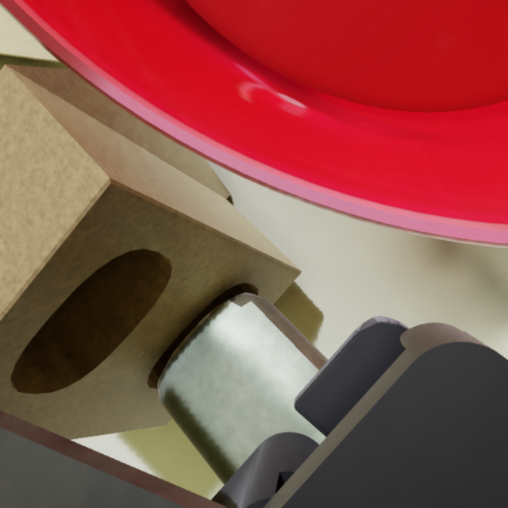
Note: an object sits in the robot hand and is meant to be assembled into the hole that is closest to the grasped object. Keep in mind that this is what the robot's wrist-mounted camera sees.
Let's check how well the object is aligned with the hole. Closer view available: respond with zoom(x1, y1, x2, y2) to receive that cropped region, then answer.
zoom(100, 240, 350, 490)
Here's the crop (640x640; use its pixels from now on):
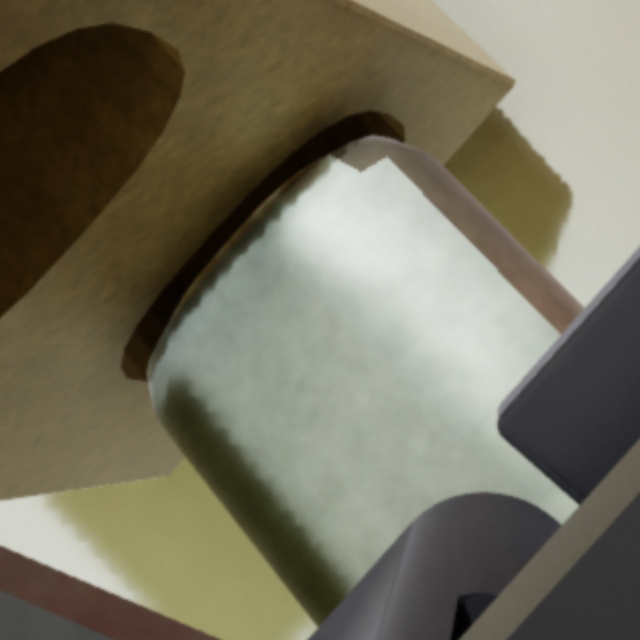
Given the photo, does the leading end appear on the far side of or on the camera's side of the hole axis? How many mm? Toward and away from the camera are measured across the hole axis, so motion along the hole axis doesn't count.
Camera's side, 4.3 mm
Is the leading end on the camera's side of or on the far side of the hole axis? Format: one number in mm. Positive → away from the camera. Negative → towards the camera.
-4.3
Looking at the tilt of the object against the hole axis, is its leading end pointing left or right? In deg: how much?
Left, 1°
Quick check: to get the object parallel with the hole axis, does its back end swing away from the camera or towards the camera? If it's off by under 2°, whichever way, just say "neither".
neither
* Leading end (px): [263, 247]
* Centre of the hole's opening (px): [267, 250]
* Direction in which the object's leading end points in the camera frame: [-0.65, -0.63, 0.43]
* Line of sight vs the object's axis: 67°
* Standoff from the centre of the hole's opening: 1.1 mm
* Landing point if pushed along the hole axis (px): [257, 241]
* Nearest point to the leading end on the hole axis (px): [273, 256]
